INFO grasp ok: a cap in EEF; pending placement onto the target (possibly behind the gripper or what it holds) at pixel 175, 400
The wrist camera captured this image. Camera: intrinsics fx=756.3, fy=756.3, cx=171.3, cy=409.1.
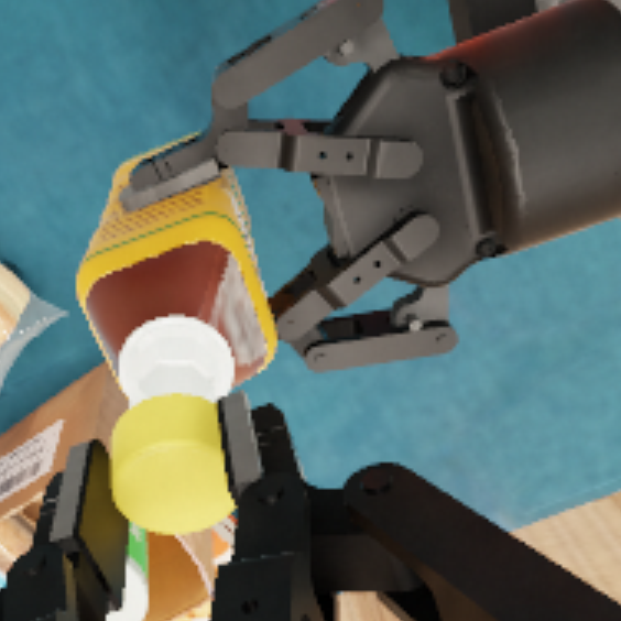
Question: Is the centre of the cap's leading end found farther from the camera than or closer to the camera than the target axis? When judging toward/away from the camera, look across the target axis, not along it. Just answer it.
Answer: Farther
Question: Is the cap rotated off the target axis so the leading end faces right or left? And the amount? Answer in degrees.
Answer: Left, 4°
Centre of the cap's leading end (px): (174, 441)
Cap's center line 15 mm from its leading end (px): (177, 485)
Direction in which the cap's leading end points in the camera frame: [-0.05, -0.64, 0.77]
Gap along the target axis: 0.0173 m
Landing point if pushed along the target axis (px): (175, 406)
